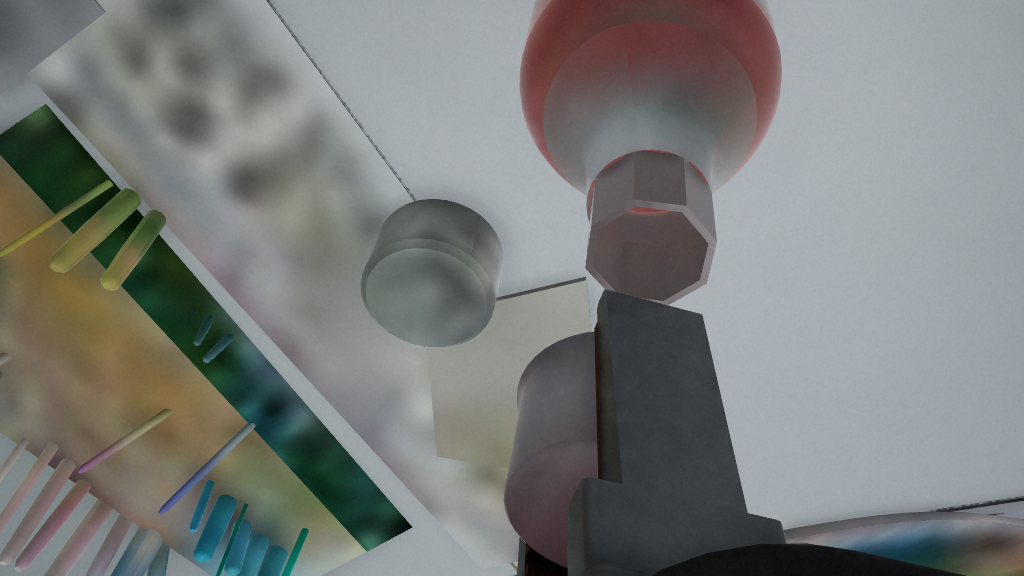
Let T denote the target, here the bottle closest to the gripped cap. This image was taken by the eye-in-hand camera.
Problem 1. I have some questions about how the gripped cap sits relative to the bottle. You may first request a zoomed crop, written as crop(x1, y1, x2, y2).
crop(440, 110, 840, 510)
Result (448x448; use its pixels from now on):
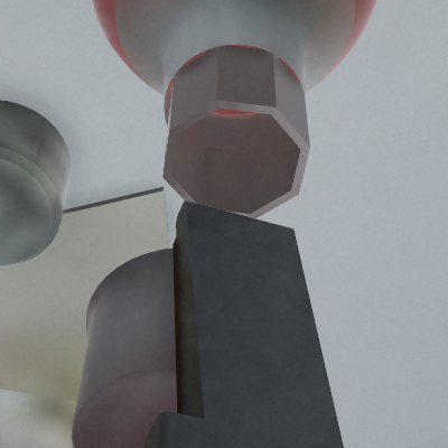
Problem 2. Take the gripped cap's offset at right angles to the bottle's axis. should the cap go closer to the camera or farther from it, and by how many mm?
closer to the camera, 8 mm
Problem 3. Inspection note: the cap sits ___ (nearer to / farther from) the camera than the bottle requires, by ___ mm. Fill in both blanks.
Farther from, 8 mm
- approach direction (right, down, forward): [0.12, -0.59, 0.80]
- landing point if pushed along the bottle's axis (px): (200, 199)
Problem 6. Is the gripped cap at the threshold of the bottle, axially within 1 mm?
no
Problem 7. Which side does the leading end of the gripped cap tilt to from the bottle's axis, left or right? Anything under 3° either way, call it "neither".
neither
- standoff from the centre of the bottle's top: 32 mm
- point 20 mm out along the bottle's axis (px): (234, 238)
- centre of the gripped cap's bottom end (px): (194, 332)
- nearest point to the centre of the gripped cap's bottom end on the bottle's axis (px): (234, 293)
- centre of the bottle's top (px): (234, 162)
